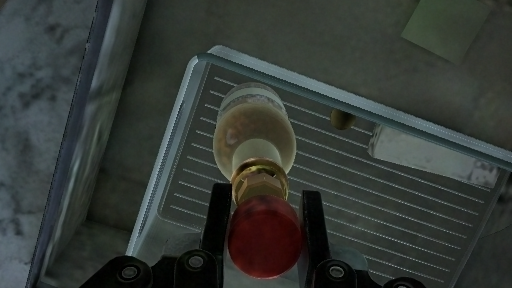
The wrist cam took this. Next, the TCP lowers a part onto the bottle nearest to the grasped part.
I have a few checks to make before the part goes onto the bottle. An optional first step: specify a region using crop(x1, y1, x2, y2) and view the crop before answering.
crop(200, 148, 340, 288)
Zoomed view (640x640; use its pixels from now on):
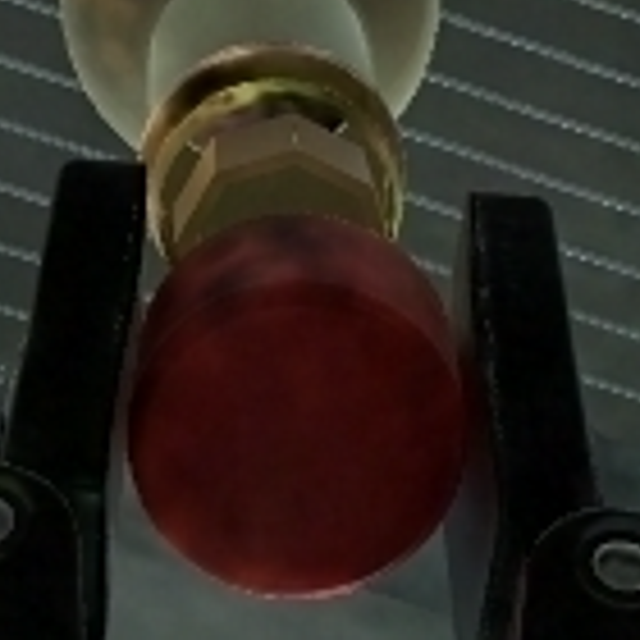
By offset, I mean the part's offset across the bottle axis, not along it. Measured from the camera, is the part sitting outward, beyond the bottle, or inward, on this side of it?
Inward
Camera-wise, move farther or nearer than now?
Farther
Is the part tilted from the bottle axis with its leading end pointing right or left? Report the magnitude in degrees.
Right, 1°
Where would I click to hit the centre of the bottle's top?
(284, 252)
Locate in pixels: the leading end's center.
(295, 363)
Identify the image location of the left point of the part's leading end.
(134, 380)
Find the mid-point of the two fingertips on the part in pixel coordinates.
(296, 266)
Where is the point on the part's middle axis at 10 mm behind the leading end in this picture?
(299, 423)
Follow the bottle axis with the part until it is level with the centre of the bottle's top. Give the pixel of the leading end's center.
(279, 217)
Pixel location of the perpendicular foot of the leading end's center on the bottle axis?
(301, 404)
